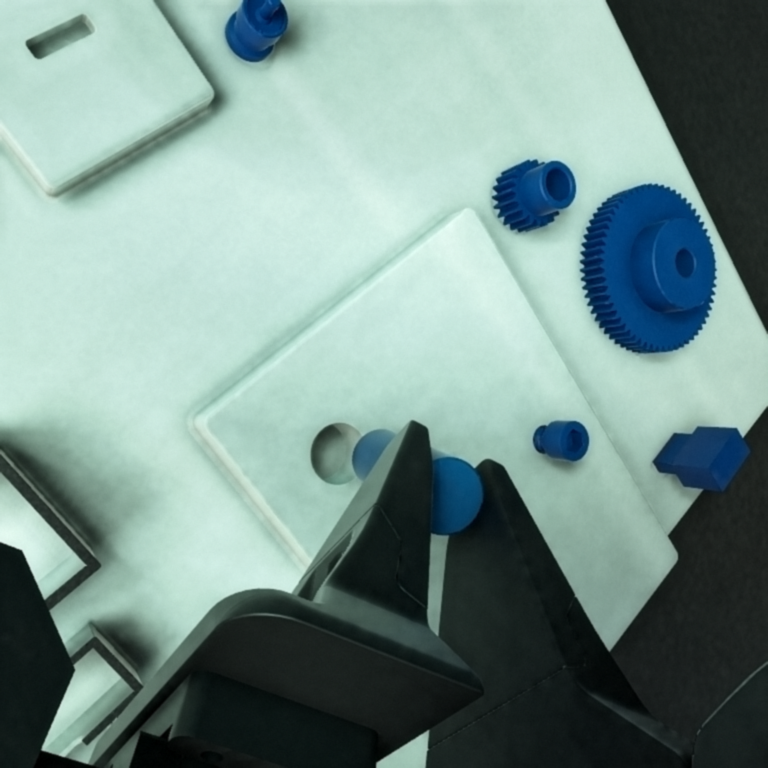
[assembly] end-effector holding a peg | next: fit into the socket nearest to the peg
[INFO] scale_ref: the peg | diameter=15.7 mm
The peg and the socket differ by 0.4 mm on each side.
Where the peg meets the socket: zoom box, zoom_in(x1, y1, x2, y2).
zoom_in(210, 250, 580, 620)
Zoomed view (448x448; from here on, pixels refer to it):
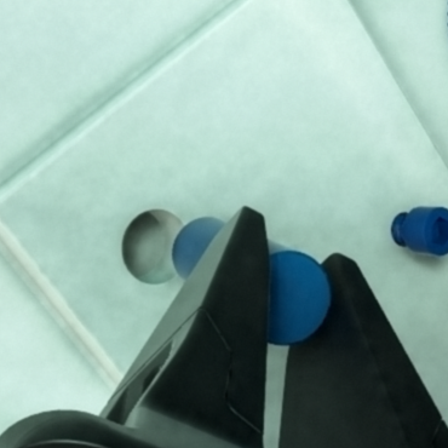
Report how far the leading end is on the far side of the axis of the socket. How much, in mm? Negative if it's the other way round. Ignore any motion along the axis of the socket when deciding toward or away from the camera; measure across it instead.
7
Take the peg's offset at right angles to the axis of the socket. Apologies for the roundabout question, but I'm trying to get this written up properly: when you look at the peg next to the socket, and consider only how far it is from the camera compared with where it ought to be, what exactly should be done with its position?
Move it closer to the camera
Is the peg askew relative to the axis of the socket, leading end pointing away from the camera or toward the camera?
Away
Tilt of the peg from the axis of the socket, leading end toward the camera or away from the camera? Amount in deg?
Away, 11°
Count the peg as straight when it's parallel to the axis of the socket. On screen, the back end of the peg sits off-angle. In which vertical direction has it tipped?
Down
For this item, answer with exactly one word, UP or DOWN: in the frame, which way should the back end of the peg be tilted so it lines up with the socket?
UP
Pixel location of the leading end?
(206, 252)
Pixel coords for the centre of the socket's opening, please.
(156, 246)
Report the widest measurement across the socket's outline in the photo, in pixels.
75 px
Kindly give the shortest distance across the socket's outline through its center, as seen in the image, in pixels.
66 px
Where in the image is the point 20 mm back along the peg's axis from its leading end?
(234, 268)
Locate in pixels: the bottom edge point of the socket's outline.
(150, 283)
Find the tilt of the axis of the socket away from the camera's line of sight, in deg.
25°
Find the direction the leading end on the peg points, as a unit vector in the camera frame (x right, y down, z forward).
[-0.28, -0.05, 0.96]
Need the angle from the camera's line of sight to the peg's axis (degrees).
18°
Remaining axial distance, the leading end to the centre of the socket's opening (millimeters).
12 mm
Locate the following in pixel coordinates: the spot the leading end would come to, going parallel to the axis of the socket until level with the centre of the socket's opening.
(182, 248)
